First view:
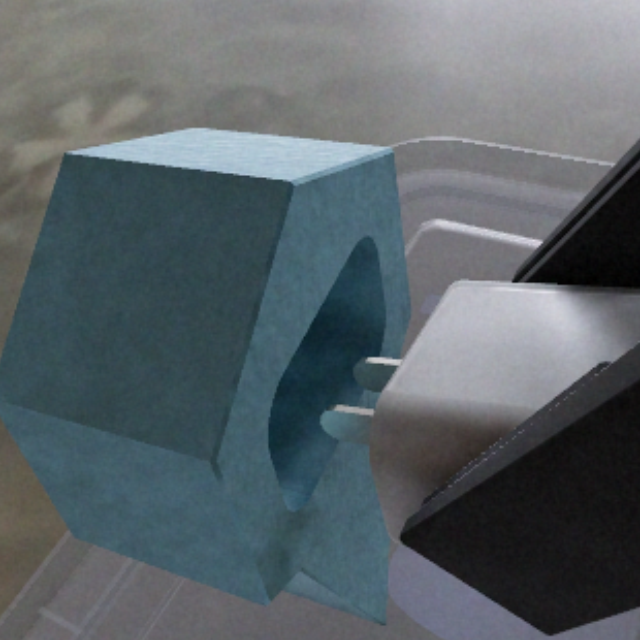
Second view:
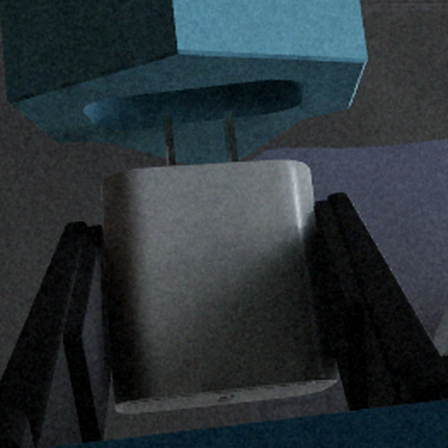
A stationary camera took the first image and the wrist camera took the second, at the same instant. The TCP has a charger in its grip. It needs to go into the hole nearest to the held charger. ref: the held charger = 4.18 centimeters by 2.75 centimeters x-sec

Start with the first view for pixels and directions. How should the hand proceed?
Swing the charger's back end 5° down in the image and 7° away from the camera, pivoting on its leading end. Twist it 10° counterclockwise, as seen from its back end. Move the charger 4 mm up in the image and 4 mm towards the camera. Then push it straight in.

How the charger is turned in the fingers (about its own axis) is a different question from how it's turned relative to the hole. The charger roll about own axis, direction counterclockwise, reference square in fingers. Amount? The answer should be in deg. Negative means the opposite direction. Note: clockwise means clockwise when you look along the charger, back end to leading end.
-8
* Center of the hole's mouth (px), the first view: (333, 371)
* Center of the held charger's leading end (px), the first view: (339, 396)
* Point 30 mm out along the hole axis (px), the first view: (524, 414)
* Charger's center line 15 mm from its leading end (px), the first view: (425, 407)
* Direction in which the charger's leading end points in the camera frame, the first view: [-0.81, -0.09, 0.58]
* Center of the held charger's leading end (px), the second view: (197, 114)
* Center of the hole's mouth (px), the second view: (196, 106)
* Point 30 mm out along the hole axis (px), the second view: (212, 252)
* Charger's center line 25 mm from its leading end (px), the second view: (208, 228)
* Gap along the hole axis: 0 mm
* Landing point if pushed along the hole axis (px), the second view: (197, 112)
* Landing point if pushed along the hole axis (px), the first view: (337, 395)

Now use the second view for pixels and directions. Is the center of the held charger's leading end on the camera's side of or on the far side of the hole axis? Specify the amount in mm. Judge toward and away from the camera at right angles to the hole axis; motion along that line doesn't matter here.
6 mm to the far side

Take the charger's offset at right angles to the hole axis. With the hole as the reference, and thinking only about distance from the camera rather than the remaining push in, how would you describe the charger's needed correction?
Closer to the camera
